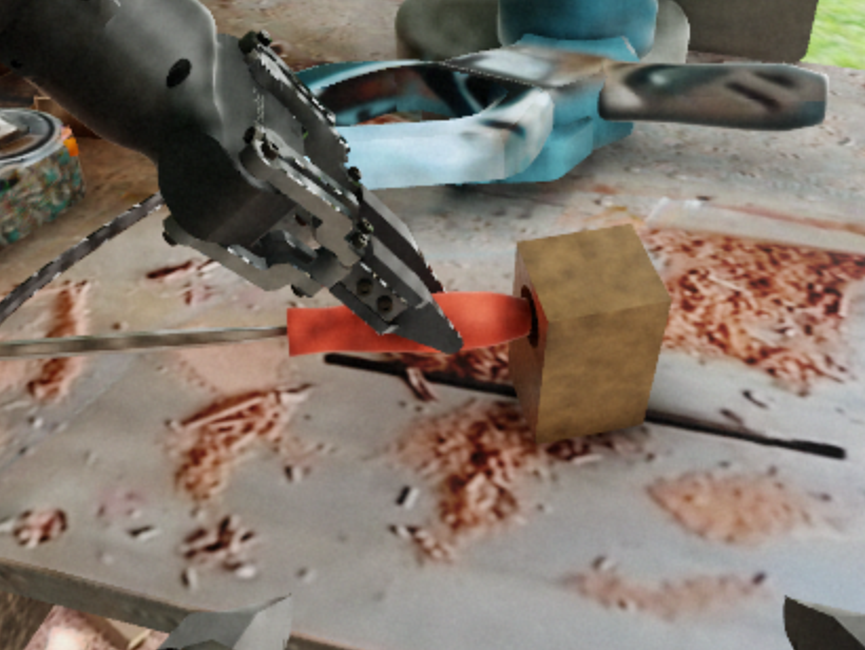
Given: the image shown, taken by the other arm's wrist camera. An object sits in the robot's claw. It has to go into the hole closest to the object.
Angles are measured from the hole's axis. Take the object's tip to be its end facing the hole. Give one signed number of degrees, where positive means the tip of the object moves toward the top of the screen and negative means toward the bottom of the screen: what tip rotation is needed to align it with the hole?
6.0
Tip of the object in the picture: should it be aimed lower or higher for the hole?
higher
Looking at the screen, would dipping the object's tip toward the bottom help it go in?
No
